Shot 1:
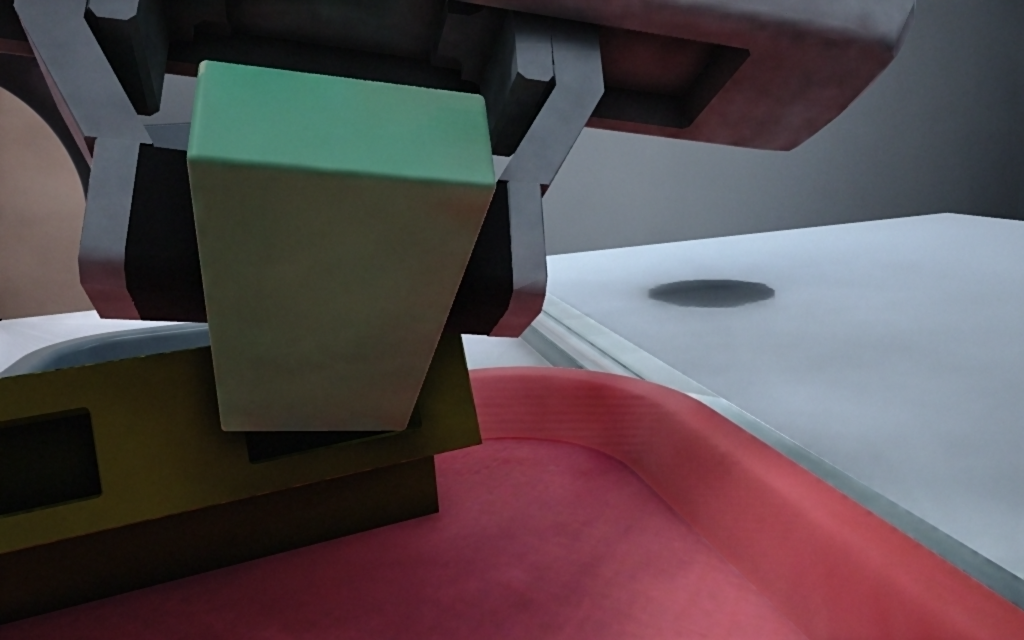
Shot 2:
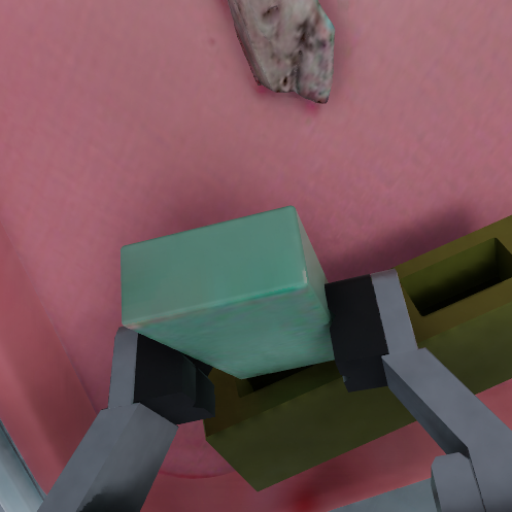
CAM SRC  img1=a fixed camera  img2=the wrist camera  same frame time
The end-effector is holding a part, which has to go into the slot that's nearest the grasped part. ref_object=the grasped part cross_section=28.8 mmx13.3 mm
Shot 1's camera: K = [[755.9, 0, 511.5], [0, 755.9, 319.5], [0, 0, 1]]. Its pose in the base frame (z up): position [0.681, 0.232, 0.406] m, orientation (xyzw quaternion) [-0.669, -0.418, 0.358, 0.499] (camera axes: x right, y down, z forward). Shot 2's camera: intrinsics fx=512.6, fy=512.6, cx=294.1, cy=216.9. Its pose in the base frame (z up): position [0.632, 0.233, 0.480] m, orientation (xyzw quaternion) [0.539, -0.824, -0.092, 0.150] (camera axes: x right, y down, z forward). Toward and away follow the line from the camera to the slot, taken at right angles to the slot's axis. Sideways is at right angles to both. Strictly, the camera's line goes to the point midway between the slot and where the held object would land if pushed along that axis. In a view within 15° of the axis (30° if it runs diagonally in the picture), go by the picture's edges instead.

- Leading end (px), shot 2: (290, 342)
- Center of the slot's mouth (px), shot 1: (332, 405)
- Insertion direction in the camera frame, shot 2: [0.30, 0.70, 0.65]
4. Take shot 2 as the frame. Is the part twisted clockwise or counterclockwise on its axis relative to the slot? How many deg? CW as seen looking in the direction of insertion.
Clockwise, 12°
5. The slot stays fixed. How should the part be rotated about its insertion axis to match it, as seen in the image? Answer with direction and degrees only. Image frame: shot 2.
counterclockwise 12 degrees
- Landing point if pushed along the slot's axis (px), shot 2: (297, 354)
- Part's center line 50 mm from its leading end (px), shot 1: (340, 200)
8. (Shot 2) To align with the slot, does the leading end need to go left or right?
Left
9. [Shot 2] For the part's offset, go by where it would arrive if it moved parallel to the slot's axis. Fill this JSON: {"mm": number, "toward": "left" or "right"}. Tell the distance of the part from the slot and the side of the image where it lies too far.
{"mm": 2.6, "toward": "right"}
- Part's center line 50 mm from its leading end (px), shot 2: (232, 286)
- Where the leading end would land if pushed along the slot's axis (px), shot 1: (313, 396)
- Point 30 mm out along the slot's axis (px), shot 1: (360, 396)
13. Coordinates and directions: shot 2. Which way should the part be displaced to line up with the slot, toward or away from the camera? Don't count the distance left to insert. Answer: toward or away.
away
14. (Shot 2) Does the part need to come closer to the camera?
No.
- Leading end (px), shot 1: (317, 395)
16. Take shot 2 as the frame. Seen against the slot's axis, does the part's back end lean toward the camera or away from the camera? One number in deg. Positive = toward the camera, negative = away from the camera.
22
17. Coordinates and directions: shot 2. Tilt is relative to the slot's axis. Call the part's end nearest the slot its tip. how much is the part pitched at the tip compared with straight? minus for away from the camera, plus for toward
-22°
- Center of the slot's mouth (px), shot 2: (284, 353)
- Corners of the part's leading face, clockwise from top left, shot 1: (227, 357), (402, 361), (406, 432), (221, 433)
